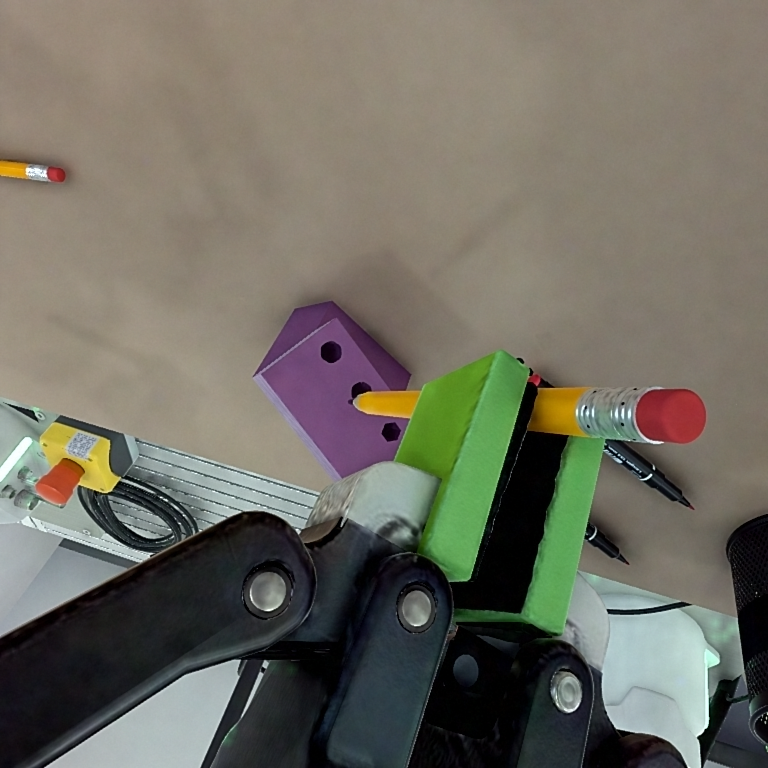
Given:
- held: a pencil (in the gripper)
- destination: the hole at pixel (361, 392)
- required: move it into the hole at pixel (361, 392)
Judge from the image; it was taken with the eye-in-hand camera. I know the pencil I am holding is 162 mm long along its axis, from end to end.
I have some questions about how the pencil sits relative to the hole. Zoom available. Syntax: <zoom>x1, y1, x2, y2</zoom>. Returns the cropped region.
<zoom>290, 340, 410, 460</zoom>
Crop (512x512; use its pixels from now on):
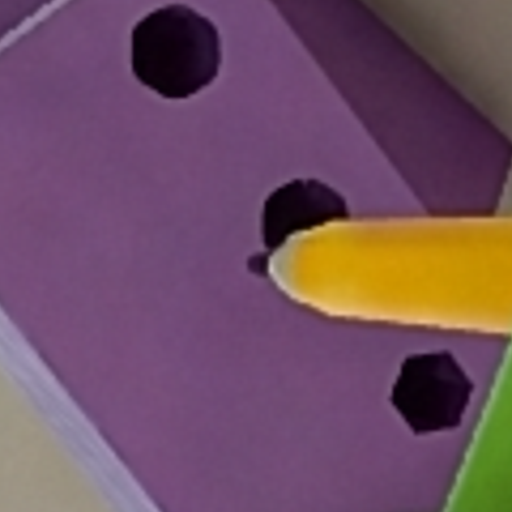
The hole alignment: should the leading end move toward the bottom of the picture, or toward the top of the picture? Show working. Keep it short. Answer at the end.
Leading end at (254, 264), hole at (305, 224)
Gap along the axis ≈ 14.4 mm
Pushed straight in, it lands at (219, 262)
Its miss has a component of 38.3 px toward the bottom of the picture
Scale that way ≈ 10.55 px/mm
Offset = 38.3 / 10.55 = 3.6 mm
Final answer: up
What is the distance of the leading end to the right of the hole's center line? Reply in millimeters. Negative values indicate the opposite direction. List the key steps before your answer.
Leading end at (254, 264), hole at (305, 224)
Gap along the axis ≈ 14.4 mm
Pushed straight in, it lands at (219, 262)
Its miss has a component of 86.0 px to the left
Scale that way ≈ 10.28 px/mm
Offset = 86.0 / 10.28 = 8.4 mm
Final answer: -8.4
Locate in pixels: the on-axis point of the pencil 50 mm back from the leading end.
(430, 272)
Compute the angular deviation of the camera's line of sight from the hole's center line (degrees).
14 degrees
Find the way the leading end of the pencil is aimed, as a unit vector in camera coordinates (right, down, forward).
[-0.30, 0.02, 0.95]
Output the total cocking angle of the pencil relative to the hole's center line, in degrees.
1 degree
